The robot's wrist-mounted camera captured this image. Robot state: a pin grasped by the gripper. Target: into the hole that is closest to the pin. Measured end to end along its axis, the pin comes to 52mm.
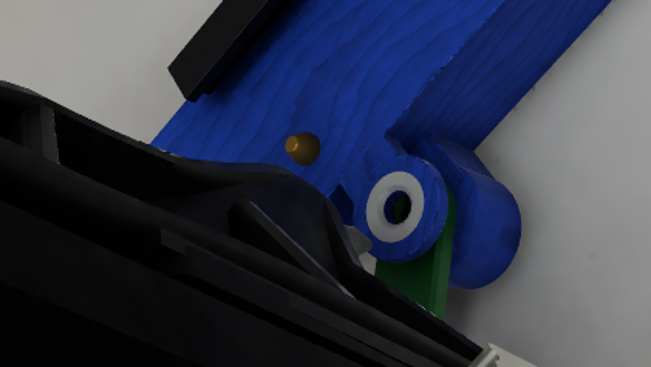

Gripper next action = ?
Tilt the pin's tail end 5° toward the top of the picture and 4° away from the viewer, pivoting on its leading end. Move the pin 9.7 mm toward the top of the picture and 2.4 mm away from the viewer. Then push it straight in.
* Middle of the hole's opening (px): (394, 206)
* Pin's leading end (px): (368, 245)
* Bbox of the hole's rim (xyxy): [379, 187, 410, 225]
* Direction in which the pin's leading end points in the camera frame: [0.51, 0.19, 0.84]
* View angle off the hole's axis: 39°
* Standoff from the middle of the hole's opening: 7.6 mm
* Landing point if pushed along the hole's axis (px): (389, 251)
